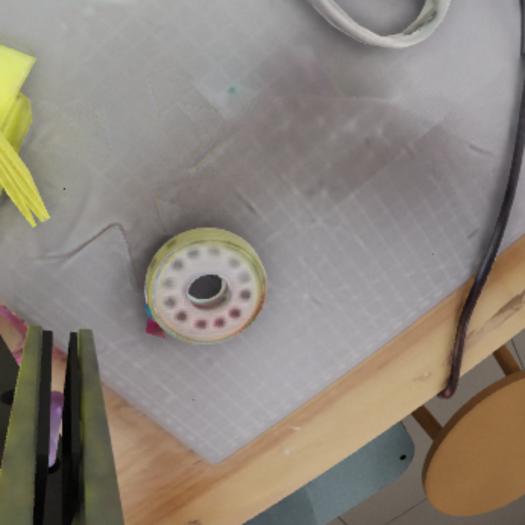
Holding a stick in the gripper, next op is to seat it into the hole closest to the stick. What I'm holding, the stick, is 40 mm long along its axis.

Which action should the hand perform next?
Tilt the stick's back end 4 degrees left and 17 degrees away from the camera, pivoting on its leading end. Move the stick 1.5 mm away from the camera. Then guide it straight in.
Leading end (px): (46, 461)
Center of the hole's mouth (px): (48, 464)
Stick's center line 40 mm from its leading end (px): (54, 398)
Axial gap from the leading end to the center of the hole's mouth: 3.4 mm
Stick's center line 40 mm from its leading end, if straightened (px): (44, 370)
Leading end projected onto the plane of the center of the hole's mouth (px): (47, 467)
